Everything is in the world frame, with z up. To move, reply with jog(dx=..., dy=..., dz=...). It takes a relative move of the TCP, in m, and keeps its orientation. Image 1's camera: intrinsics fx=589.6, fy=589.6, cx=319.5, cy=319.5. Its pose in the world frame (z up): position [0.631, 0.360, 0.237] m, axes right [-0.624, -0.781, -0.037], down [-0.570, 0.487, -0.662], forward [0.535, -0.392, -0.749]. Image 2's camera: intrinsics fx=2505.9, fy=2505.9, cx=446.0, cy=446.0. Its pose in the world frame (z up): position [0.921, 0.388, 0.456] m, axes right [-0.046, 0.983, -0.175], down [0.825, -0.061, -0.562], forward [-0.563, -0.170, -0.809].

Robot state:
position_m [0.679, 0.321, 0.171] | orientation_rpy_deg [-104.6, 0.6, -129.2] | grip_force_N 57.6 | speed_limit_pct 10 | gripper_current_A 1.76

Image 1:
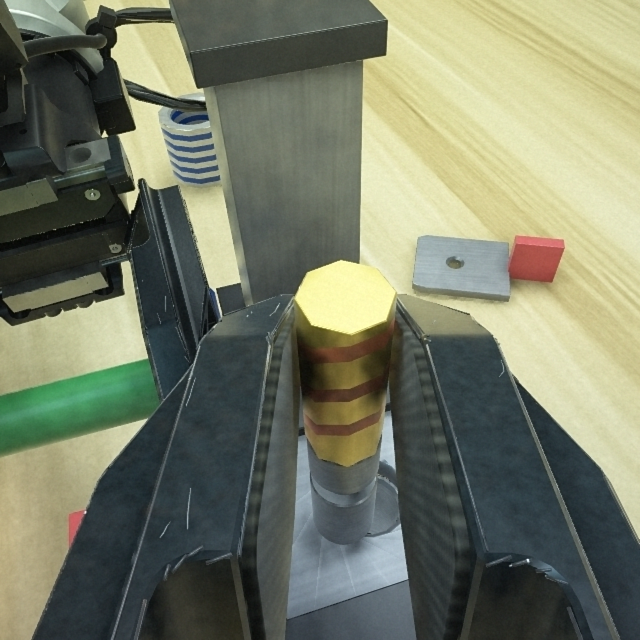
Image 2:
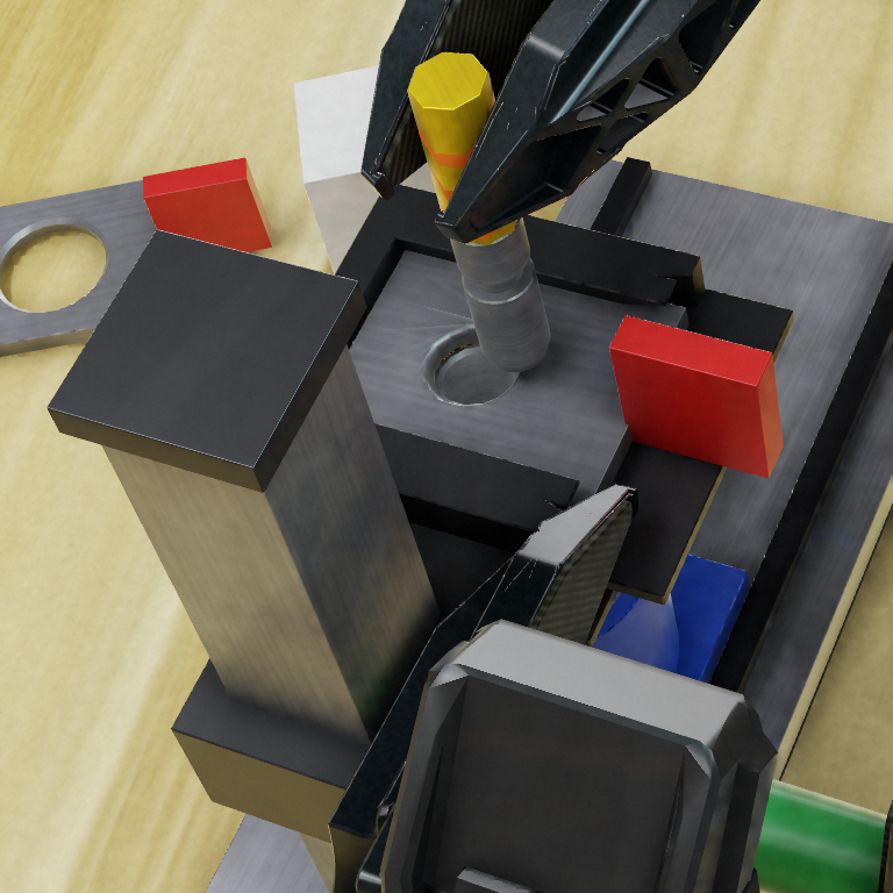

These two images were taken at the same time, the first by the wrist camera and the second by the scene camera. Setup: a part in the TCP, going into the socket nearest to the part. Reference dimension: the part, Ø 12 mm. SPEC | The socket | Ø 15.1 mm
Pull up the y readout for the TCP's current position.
0.321 m
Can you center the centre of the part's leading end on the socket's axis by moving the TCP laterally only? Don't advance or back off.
jog(dx=0.001, dy=-0.008, dz=0.000)
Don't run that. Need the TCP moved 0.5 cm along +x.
jog(dx=0.005, dy=0.000, dz=0.000)
